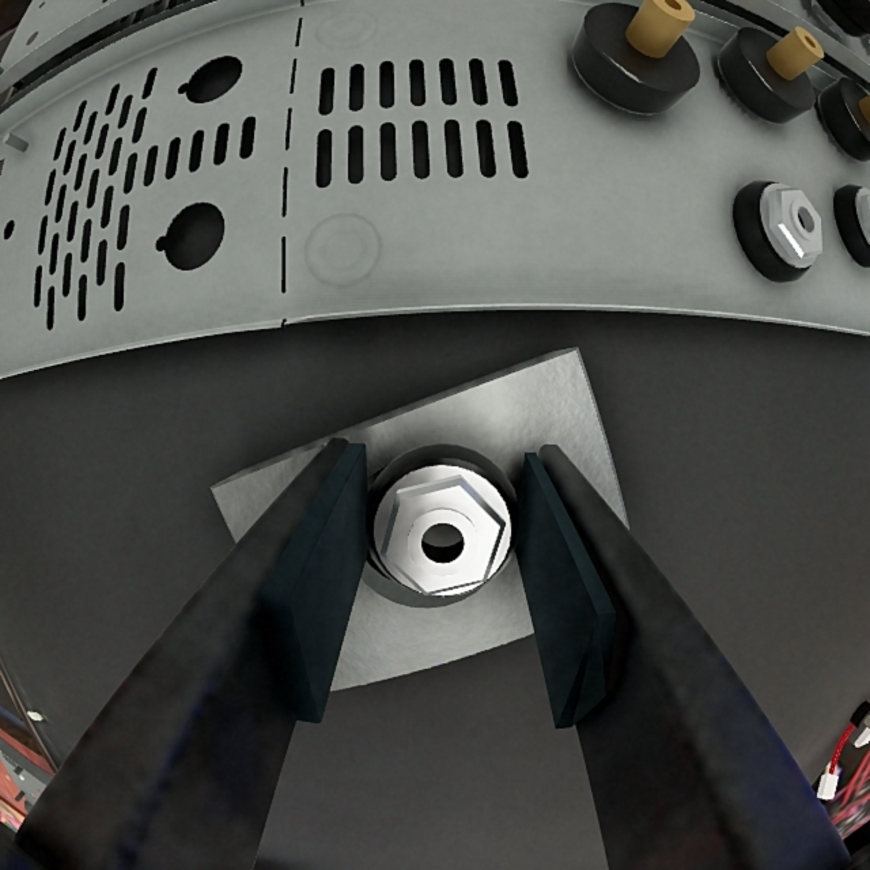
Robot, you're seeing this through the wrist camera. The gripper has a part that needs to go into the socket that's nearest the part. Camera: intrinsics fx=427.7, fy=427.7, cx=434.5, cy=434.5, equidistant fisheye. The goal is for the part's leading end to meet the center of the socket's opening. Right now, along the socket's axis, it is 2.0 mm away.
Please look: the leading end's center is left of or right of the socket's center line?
right
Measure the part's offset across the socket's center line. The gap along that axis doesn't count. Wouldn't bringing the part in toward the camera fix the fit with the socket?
No
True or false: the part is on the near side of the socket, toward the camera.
True
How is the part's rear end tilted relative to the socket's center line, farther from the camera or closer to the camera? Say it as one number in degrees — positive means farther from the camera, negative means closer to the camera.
-3.8
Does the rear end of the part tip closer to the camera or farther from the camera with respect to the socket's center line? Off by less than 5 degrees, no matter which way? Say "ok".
ok
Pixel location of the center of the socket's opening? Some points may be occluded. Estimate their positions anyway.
(425, 537)
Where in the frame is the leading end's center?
(441, 519)
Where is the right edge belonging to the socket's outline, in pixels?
(507, 533)
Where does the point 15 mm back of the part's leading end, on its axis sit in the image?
(442, 543)
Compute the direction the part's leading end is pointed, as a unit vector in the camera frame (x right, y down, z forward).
[0.00, -0.07, 1.00]
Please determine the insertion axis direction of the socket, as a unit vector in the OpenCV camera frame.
[-0.02, -0.14, 0.99]
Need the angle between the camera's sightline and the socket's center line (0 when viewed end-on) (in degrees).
21.6 degrees
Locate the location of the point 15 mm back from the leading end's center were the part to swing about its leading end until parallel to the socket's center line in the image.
(444, 549)
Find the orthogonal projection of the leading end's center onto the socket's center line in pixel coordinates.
(425, 541)
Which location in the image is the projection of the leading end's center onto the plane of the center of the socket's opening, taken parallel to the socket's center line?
(441, 515)
